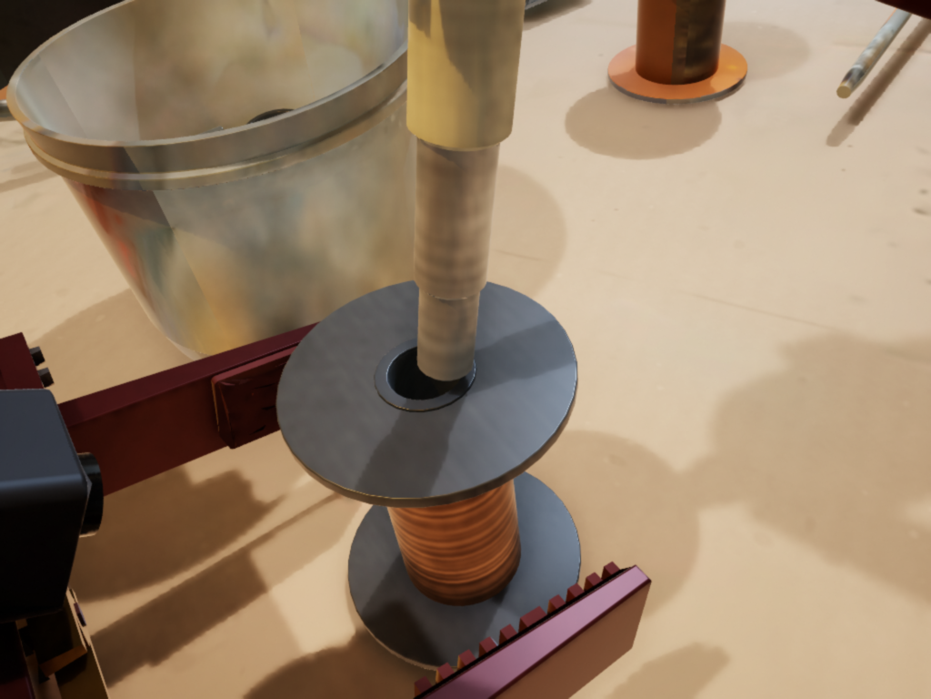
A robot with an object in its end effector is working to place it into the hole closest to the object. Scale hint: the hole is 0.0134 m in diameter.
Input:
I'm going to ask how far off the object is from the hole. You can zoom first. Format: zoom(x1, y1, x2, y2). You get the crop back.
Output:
zoom(360, 170, 630, 440)
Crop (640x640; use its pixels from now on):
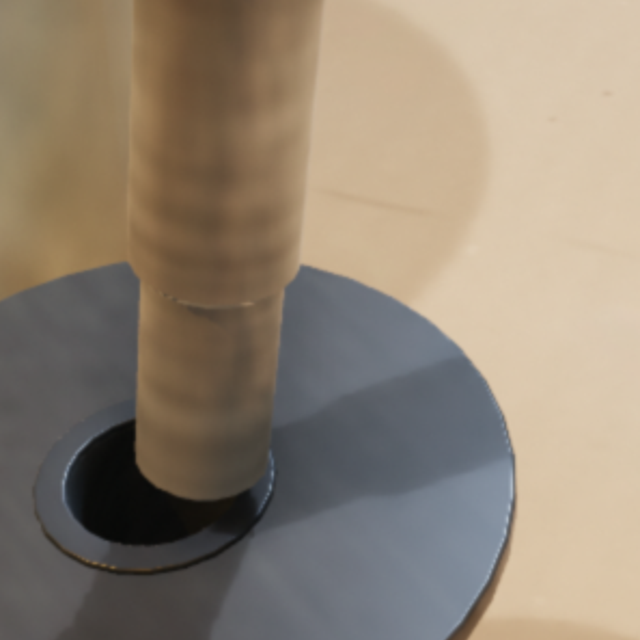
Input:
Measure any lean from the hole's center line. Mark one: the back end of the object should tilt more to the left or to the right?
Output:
left
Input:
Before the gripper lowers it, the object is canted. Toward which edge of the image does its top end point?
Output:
Right
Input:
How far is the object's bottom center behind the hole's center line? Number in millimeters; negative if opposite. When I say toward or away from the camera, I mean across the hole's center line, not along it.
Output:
-3
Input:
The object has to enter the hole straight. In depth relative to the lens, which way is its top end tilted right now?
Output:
Away from the lens
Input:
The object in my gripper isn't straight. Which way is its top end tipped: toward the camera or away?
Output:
Away from the camera.
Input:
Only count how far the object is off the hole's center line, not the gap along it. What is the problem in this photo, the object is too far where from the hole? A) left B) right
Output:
B
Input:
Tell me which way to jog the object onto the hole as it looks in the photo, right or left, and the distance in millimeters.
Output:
Left, 4 millimeters
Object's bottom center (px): (201, 465)
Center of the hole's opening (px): (153, 477)
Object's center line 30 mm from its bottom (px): (222, 112)
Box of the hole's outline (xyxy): [65, 415, 241, 544]
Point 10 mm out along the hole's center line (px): (133, 383)
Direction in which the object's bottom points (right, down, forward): [-0.06, 0.77, 0.63]
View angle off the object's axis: 49°
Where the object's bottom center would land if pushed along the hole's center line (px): (206, 494)
